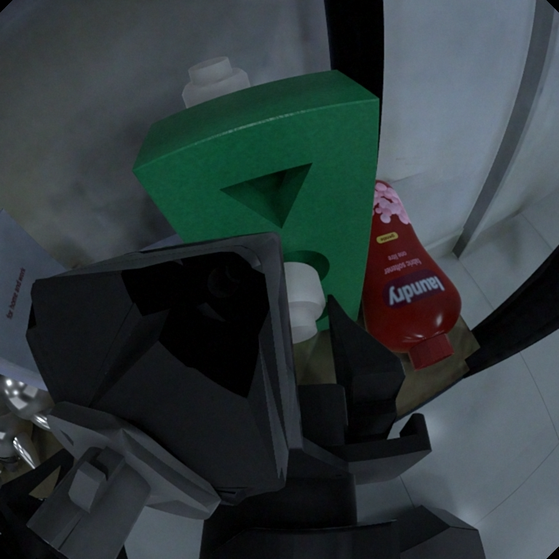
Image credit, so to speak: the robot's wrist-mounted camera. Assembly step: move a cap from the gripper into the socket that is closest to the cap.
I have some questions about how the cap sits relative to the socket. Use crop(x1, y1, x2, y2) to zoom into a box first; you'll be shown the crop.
crop(170, 170, 370, 370)
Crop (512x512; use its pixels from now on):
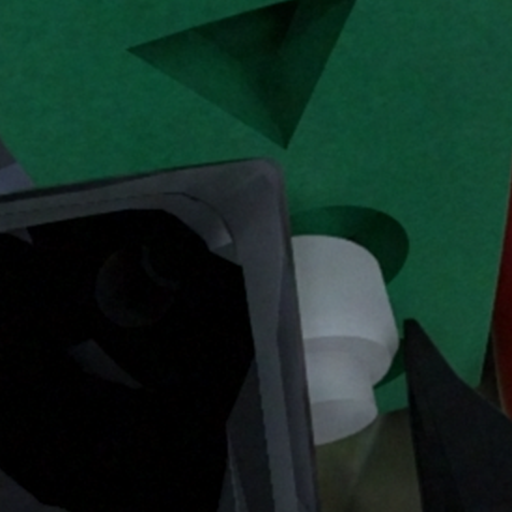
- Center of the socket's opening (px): (320, 267)
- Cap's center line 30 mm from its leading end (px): (315, 411)
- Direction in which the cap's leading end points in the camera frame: [-0.18, -0.83, 0.53]
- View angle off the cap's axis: 59.7°
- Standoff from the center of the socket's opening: 6.7 mm
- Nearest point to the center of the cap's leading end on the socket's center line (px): (326, 290)
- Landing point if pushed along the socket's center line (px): (283, 272)
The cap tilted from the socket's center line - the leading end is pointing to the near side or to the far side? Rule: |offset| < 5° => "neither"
neither
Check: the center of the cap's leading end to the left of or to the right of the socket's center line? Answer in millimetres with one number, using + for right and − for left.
-8.9
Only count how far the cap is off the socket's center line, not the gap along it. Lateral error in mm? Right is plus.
-8.9 mm
